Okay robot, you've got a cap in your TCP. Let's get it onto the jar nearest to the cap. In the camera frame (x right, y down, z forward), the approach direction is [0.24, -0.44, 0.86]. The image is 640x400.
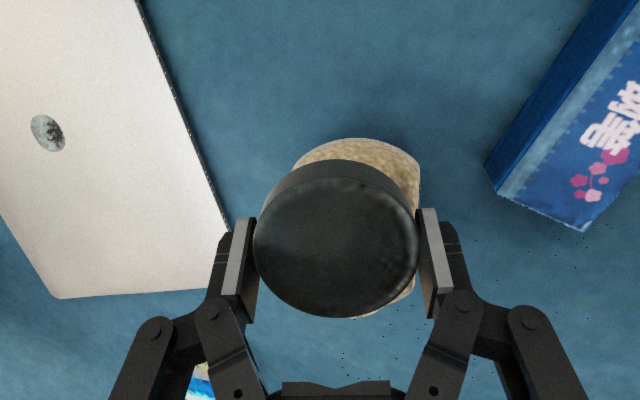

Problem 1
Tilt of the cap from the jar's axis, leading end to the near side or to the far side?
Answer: far side
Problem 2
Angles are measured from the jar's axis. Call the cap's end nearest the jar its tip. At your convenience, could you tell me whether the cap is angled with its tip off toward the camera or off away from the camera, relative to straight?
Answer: Away
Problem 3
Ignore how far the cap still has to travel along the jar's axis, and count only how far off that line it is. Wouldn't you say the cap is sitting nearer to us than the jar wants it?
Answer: Yes
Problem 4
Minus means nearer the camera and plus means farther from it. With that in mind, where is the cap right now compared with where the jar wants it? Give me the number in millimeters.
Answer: -28 mm
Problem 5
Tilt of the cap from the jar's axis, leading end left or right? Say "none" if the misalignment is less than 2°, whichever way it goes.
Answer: left
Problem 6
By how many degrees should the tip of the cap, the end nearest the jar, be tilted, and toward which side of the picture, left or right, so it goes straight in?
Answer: 11° to the right
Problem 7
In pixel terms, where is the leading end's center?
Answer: [336, 230]
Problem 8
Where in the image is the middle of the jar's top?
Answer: [339, 274]
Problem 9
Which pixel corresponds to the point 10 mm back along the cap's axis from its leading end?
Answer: [335, 243]
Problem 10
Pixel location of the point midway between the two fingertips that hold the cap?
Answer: [335, 227]
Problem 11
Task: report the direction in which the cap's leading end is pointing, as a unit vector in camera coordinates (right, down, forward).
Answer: [0.05, -0.45, 0.89]
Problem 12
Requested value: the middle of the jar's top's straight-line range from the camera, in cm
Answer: 19.5 cm
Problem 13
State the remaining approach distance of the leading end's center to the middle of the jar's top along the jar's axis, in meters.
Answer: 0.008 m
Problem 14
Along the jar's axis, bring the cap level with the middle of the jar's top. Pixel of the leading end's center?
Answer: [339, 221]
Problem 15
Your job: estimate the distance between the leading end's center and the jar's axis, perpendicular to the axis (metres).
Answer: 0.029
